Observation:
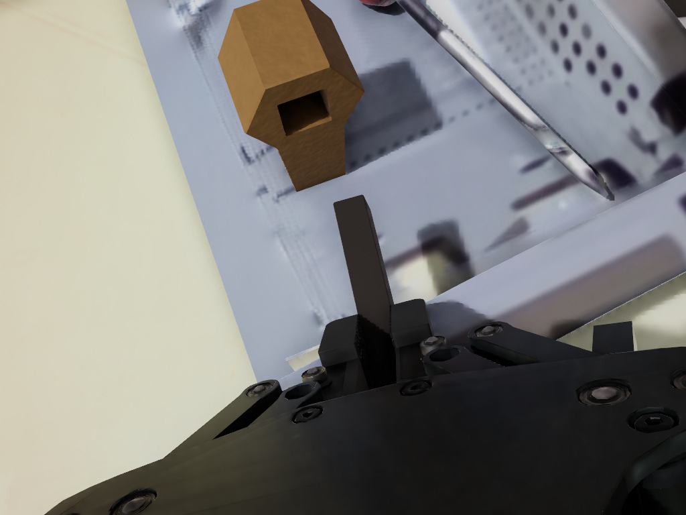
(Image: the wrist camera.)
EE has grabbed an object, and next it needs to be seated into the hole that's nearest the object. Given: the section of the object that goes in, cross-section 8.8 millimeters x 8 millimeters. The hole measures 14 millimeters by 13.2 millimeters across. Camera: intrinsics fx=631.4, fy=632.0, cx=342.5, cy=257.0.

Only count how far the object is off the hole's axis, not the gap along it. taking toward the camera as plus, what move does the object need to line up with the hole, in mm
+2.5 mm
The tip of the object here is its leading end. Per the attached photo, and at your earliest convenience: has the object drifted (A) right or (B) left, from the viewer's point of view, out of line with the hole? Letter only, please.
A
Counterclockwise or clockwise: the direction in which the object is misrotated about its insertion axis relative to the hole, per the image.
counterclockwise
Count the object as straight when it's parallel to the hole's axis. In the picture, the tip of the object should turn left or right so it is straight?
left
